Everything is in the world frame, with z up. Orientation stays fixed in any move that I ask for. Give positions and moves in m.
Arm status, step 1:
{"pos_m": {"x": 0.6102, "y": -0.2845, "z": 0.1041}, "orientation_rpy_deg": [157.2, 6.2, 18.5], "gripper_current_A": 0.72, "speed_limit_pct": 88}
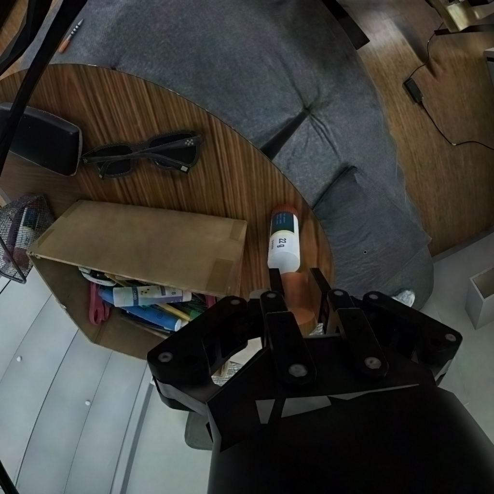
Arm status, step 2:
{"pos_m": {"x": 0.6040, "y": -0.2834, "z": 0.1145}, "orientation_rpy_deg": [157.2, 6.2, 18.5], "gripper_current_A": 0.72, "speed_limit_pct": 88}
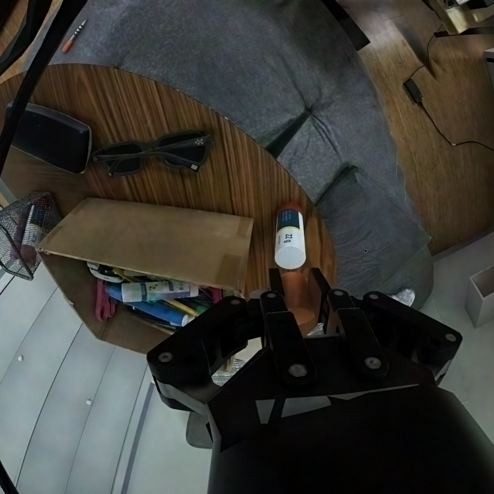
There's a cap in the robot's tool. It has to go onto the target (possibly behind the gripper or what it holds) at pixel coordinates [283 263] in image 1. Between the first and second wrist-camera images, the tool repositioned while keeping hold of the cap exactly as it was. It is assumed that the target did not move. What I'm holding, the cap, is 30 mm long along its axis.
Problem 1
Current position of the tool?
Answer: {"x": 0.6040, "y": -0.2834, "z": 0.1145}

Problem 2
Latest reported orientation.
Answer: [157.2, 6.2, 18.5]

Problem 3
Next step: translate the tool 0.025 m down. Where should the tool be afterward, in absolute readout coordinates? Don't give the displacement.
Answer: {"x": 0.6040, "y": -0.2834, "z": 0.0895}
